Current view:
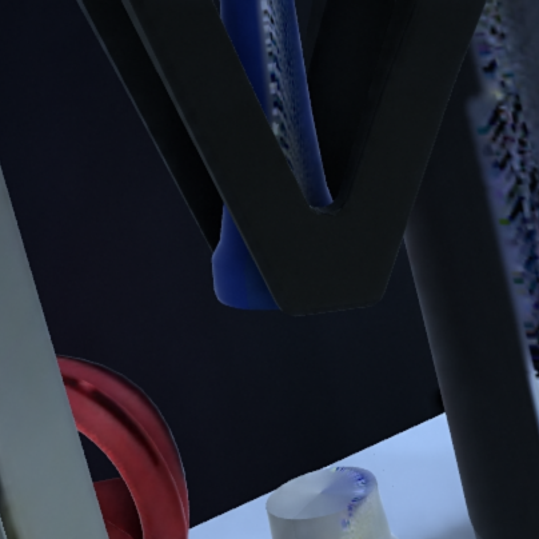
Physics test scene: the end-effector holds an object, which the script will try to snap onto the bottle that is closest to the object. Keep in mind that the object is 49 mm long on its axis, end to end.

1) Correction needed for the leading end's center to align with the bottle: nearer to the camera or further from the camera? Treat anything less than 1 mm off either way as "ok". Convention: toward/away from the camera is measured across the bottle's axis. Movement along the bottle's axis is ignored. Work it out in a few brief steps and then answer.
Leading end at (289, 286), bottle at (321, 491)
Gap along the axis ≈ 30.0 mm
Pushed straight on, it lands at (338, 473)
Its miss has a component of 13.7 px further from the camera
Scale that way ≈ 2.44 px/mm
Offset = 13.7 / 2.44 = 5.6 mm
Final answer: Nearer
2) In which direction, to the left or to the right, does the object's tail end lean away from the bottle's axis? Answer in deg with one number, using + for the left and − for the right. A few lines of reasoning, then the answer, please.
Leading end at (289, 286)
30 mm back along its center line: (259, 85)
If it were straight, that would be at (239, 90)
The difference has a component of 20.9 px to the right
At about 7.04 px/mm, that's 20.9 / 7.04 = 3.0 mm
Its tail end leans asin(3.0 / 30) = 6° that way, so its leading end points to the left
Final answer: -6
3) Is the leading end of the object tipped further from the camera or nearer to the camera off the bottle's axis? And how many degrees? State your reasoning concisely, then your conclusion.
If it were straight, the object would be seen about 72° from end-on
It's seen about 74° from end-on
Its tail end leans 74 - 72 = 2° further from the camera, so its leading end points nearer to the camera
Final answer: 2 degrees nearer
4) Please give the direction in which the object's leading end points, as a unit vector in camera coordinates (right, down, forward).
[0.13, 0.93, 0.35]
